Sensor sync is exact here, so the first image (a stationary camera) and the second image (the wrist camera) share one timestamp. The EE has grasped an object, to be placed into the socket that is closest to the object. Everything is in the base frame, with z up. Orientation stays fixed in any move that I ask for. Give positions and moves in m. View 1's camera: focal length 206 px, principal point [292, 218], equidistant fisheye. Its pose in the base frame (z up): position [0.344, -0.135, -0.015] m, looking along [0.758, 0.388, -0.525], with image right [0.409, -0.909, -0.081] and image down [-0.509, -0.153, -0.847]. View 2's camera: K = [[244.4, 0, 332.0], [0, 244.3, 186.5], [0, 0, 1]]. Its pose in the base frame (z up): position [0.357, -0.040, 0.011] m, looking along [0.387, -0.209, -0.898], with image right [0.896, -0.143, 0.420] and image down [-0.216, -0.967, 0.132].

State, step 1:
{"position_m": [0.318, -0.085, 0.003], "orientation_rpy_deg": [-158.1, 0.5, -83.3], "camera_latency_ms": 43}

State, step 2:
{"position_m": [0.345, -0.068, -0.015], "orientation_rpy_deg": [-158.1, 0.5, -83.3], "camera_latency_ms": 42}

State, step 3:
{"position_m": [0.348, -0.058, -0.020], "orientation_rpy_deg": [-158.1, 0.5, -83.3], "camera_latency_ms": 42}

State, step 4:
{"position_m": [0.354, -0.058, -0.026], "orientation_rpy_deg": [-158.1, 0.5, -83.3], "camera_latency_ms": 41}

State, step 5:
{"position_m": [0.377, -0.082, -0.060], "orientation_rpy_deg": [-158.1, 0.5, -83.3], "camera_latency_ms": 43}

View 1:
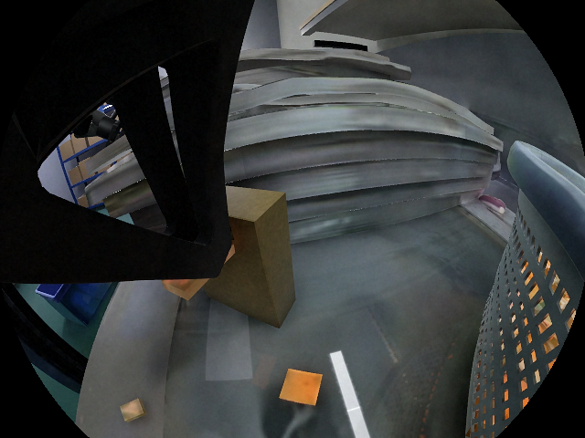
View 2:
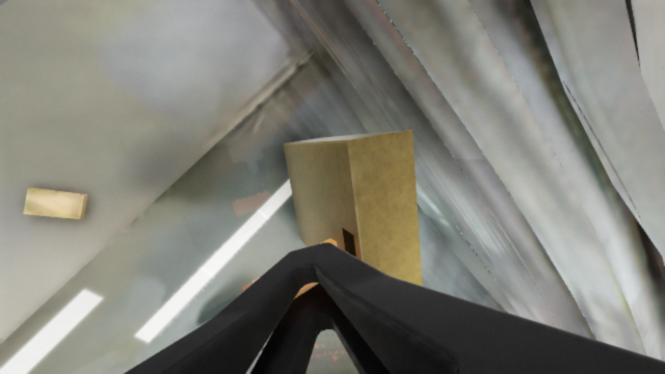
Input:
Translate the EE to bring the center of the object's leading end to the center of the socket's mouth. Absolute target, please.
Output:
[0.379, -0.080, -0.054]

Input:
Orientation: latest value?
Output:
[-158.1, 0.5, -83.3]
